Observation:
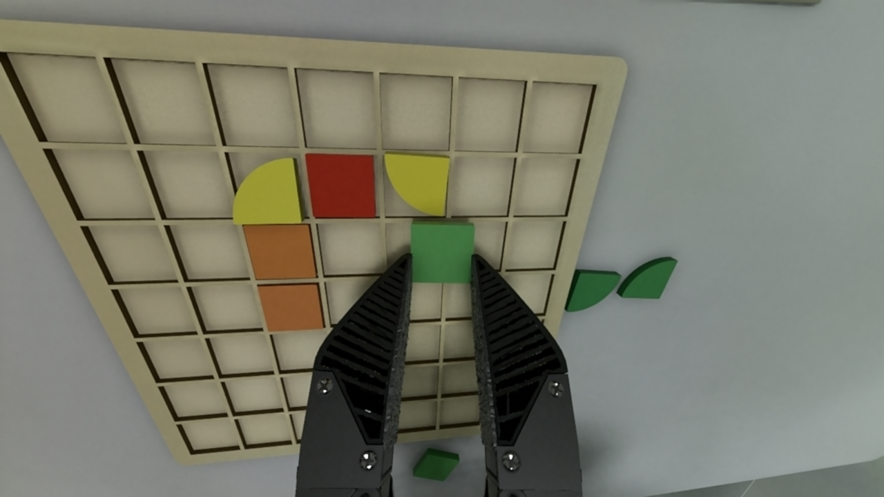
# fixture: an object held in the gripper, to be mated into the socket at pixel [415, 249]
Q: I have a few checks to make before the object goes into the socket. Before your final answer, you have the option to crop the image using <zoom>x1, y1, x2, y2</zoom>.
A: <zoom>340, 130, 530, 320</zoom>
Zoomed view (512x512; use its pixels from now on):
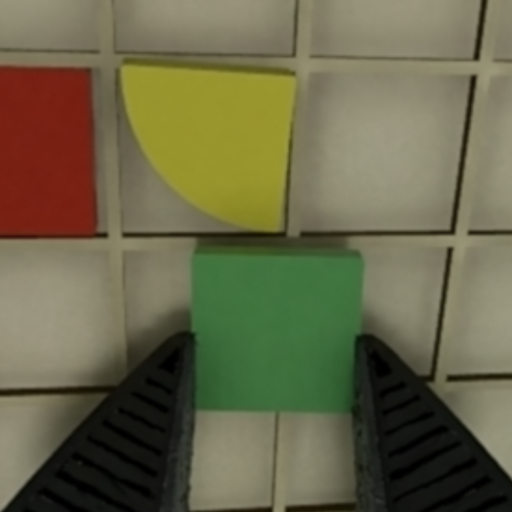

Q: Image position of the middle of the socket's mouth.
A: (205, 322)

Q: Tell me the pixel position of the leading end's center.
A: (275, 326)

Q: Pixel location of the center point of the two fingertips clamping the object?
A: (275, 339)

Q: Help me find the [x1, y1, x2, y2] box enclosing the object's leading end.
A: [193, 245, 361, 400]

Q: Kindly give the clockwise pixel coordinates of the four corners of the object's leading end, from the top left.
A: (193, 245), (361, 249), (352, 400), (195, 397)

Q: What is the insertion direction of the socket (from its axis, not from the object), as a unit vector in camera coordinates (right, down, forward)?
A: [-0.13, -0.41, 0.90]

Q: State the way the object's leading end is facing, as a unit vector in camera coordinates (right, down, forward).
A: [0.00, -0.34, 0.94]

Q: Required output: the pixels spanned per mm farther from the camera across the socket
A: 5.1

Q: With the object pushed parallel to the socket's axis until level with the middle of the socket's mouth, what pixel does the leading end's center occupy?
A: (266, 294)

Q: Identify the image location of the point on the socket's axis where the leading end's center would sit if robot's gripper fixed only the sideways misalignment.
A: (209, 356)

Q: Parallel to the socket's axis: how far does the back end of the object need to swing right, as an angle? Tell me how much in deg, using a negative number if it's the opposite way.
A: 7

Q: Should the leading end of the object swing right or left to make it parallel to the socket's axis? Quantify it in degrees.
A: 7 deg left

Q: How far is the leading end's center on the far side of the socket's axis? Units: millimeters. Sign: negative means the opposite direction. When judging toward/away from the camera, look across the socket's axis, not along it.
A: -2.9

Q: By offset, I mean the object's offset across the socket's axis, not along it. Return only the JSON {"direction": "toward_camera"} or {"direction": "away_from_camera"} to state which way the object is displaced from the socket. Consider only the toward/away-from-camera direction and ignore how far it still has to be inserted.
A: {"direction": "toward_camera"}

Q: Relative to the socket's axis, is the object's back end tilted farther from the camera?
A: no

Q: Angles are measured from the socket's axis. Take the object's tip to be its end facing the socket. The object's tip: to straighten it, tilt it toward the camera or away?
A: Toward, by 6°.

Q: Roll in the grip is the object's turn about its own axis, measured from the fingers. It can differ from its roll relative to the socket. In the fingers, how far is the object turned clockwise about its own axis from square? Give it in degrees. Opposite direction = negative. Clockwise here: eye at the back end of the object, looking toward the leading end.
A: 0

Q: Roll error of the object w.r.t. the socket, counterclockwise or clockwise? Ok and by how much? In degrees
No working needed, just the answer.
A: 1 deg counterclockwise

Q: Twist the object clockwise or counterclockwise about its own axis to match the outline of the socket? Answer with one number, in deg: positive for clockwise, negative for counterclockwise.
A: 1
